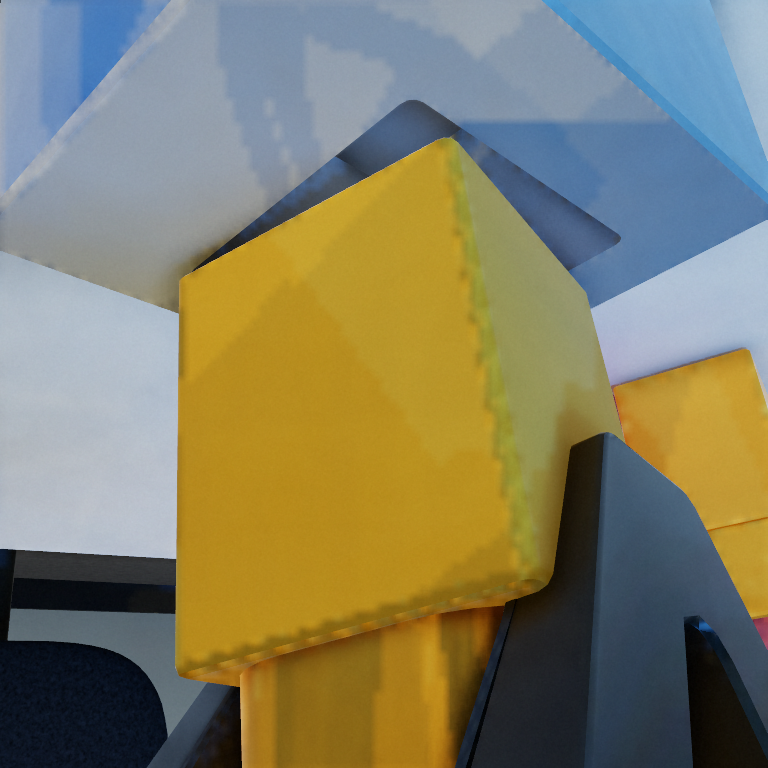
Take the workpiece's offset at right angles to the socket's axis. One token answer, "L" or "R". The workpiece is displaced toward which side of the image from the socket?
L
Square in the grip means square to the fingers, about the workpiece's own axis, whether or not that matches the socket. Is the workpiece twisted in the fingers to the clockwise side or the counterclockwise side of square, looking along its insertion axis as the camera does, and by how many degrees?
the clockwise side, 12 degrees
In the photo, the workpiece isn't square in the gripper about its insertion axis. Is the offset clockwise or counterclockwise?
Clockwise
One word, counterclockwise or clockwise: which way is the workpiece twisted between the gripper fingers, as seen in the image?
clockwise
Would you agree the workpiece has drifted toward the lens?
No
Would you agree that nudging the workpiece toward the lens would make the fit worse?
No
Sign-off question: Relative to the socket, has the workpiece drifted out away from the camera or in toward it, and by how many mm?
Out away from the camera, 1.5 mm
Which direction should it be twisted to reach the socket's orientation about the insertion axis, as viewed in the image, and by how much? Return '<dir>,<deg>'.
counterclockwise,13
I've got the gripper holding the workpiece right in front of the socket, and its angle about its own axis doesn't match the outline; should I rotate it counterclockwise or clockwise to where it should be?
Rotate it 13° counterclockwise.
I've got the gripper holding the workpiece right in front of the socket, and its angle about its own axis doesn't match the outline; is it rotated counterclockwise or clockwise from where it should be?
It's rotated 13° clockwise from where it should be.
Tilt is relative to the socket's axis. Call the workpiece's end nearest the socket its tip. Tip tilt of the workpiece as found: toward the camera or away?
As found, the tip is tilted 3° away from the camera.
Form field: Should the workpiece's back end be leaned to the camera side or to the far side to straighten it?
The back end should be leaned 3° to the far side.
